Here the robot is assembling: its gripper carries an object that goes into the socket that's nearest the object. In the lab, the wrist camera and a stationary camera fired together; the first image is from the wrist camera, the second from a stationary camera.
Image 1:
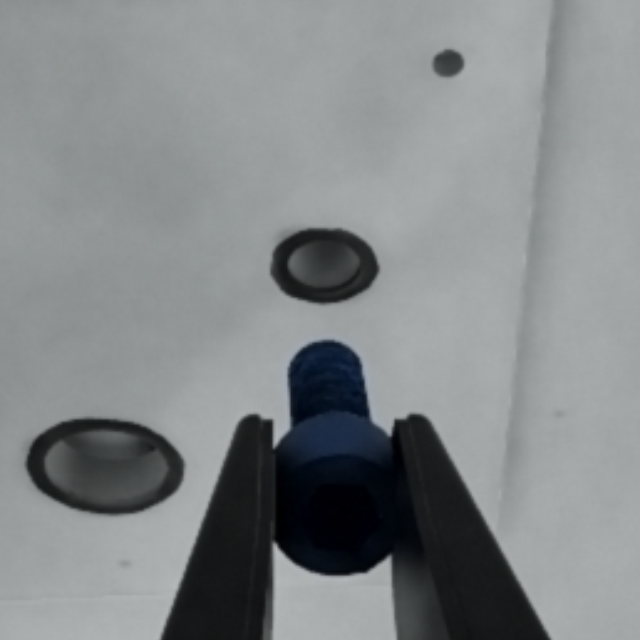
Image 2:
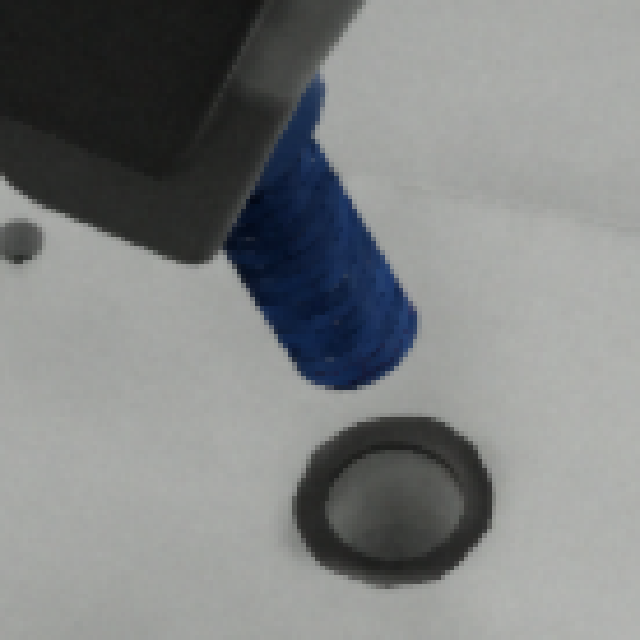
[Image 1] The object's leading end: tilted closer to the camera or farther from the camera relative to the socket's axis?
Farther

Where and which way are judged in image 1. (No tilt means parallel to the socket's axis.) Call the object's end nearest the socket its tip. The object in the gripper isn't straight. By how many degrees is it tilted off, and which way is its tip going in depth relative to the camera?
23°, tip away from the camera

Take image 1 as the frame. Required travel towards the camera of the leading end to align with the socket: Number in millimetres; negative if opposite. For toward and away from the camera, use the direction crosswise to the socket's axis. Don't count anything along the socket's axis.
-2

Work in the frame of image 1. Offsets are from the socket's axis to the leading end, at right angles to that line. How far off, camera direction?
2 mm too close to the camera.

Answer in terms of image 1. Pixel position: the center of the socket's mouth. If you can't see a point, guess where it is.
(324, 267)

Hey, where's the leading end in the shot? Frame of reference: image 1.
(325, 372)

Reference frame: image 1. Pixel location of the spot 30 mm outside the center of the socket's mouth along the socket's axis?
(330, 469)

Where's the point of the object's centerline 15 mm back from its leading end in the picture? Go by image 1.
(329, 439)

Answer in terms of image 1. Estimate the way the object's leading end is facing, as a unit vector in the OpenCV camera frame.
[-0.03, -0.35, 0.94]

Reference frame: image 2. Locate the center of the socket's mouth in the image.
(394, 500)

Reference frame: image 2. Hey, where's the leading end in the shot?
(357, 341)

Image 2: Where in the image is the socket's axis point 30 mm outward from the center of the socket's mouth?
(381, 234)

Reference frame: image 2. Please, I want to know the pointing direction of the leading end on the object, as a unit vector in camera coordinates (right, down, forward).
[0.39, 0.54, 0.75]

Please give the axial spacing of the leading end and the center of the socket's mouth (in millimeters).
18

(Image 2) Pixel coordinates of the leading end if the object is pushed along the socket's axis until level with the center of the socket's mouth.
(366, 498)

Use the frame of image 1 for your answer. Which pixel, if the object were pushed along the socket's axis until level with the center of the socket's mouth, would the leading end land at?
(321, 256)

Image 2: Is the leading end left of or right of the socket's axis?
Left
